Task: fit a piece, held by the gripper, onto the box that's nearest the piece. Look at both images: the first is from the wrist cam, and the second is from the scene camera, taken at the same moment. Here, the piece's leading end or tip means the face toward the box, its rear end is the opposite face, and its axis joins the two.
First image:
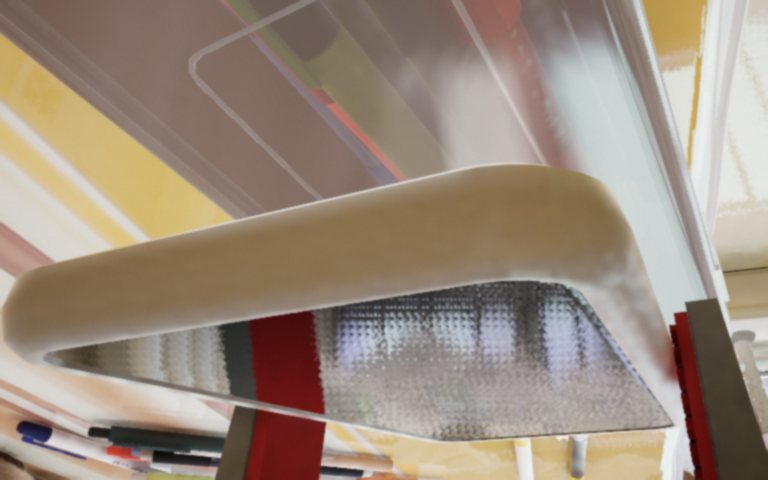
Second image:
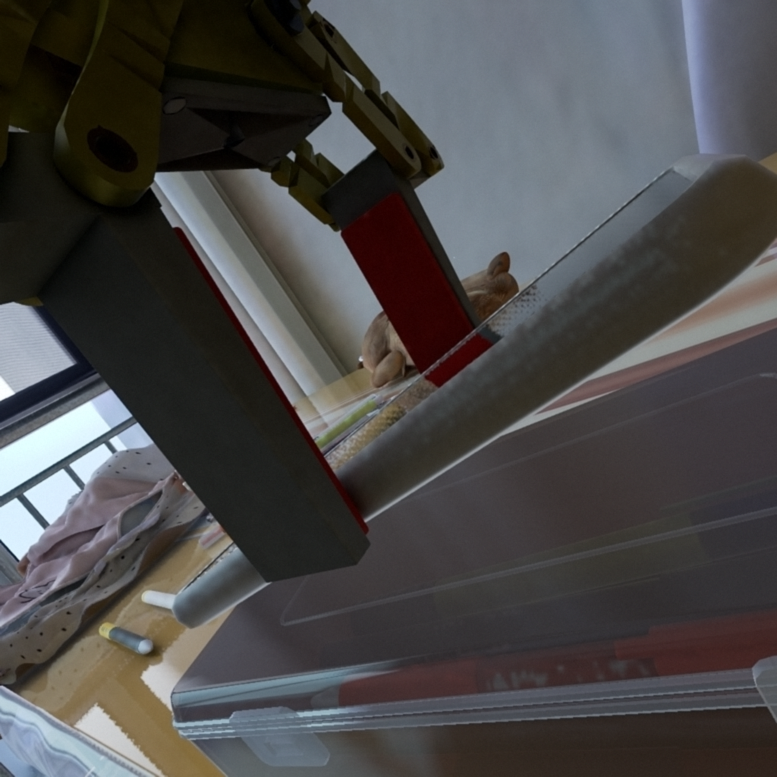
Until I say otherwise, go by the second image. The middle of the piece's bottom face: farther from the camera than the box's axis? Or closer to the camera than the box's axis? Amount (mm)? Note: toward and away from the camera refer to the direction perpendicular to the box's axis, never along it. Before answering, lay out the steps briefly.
The second image: leading end at (418, 443), box at (491, 509)
The first image: leading end at (467, 351), box at (467, 236)
Let g be the gap along the axis, d the offset away from the second image's camera, and s the offset to the right in the second image
s ≈ -5.6 mm
In the second image it looks 21.7 mm out along the axis: 0.88 g + 0.48 d + 0.01 s = 21.7
In the first image it looks -1.6 mm across the axis (right is positive): -0.63 d - 0.78 s = -1.6
Solving: g = 19.6 mm, d = 9.5 mm
=> 9.5 mm farther
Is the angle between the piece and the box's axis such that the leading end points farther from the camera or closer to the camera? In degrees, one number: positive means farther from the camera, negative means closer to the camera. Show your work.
If it were straight, the piece would be seen about 72° from end-on
It's seen about 82° from end-on
Its rear end leans 82 - 72 = 10° farther from the camera, so its leading end points closer to the camera
=> -10
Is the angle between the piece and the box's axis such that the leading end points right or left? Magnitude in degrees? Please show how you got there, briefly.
Leading end at (418, 443)
10 mm back along its center line: (390, 412)
If it were straight, that would be at (395, 409)
The difference has a component of 5.8 px left
At about 4.22 px/mm, that's 5.8 / 4.22 = 1.4 mm
Its rear end leans asin(1.4 / 10) = 8° that way, so its leading end points right
=> 8 degrees right
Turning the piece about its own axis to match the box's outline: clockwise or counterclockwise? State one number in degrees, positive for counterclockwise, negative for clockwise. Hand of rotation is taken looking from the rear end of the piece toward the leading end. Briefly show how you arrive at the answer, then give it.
Across its leading end, its midline runs from (267, 552) to (753, 202)
Matched to the box, that would run from (258, 561) to (746, 200)
So it's rolled about 3° clockwise
=> 3
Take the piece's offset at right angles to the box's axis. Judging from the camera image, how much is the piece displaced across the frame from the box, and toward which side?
5.6 mm toward the left
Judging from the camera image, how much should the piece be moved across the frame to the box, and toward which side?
5.6 mm toward the right
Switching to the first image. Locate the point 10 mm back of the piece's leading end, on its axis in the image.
(470, 403)
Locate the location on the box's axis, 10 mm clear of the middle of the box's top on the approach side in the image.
(470, 280)
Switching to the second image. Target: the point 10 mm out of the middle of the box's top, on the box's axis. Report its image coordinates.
(469, 475)
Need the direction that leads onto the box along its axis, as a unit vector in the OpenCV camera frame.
[0.55, 0.82, 0.18]
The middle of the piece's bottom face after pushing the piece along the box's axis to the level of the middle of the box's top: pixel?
(461, 506)
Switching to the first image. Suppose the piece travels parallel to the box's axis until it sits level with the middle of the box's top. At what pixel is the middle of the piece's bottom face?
(462, 266)
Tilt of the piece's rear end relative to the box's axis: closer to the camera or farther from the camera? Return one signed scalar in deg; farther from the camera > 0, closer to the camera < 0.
12
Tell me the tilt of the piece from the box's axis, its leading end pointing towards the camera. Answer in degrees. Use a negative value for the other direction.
12
